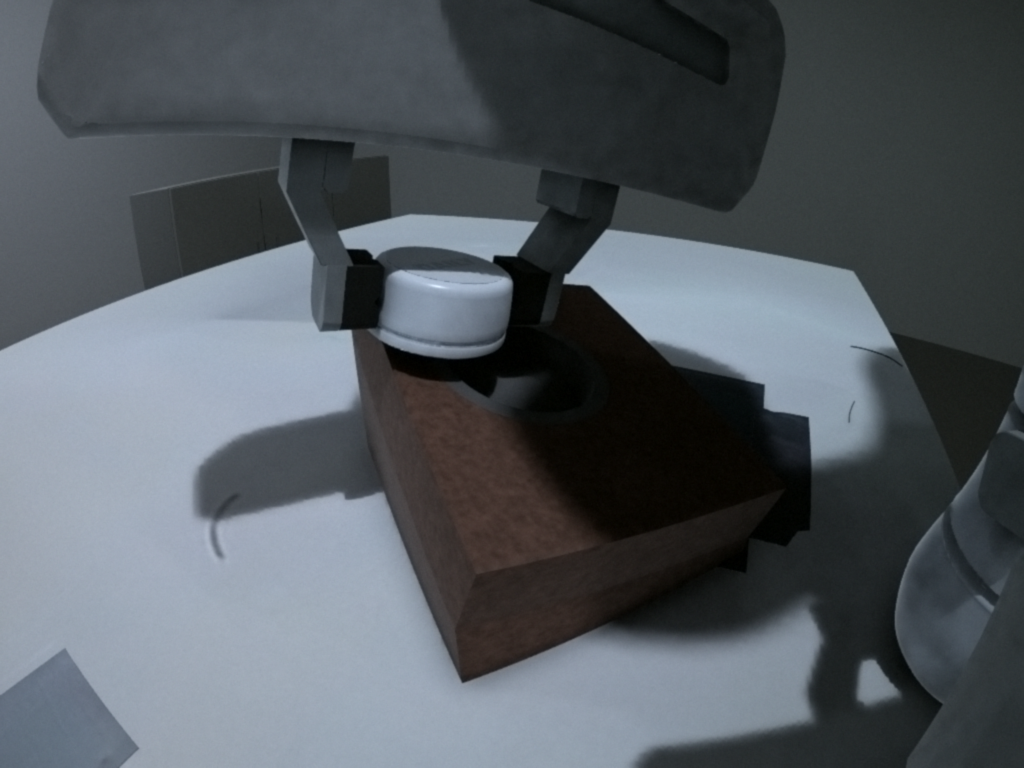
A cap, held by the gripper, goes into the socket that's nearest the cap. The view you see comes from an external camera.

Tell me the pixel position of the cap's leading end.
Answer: [434, 327]

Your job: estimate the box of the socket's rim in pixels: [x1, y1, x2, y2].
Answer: [444, 321, 594, 411]

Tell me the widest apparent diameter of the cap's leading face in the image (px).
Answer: 142

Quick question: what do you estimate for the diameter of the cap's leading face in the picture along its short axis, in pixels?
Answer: 55

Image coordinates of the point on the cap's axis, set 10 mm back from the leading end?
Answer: [439, 293]

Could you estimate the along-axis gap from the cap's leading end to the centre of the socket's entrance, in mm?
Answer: 5.4

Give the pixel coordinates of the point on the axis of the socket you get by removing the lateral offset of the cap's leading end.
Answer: [525, 346]

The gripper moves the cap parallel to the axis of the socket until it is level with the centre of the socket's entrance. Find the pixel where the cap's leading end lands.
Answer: [430, 343]

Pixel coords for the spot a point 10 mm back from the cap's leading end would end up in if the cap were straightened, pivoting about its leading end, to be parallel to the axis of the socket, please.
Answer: [440, 295]

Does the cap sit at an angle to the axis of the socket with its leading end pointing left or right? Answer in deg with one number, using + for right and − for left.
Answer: 3

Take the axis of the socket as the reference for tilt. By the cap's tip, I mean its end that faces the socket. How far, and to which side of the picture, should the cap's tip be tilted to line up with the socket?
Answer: 3° to the left

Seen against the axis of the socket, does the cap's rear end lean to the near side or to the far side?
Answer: far side

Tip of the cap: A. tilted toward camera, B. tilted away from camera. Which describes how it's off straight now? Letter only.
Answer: A

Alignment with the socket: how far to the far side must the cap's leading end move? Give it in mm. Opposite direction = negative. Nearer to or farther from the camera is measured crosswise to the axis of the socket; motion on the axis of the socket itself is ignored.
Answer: 2.7

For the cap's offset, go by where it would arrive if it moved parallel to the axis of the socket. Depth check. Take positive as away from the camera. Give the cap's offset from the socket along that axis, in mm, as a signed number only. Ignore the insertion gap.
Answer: -2.7

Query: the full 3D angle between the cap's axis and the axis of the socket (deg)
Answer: 8
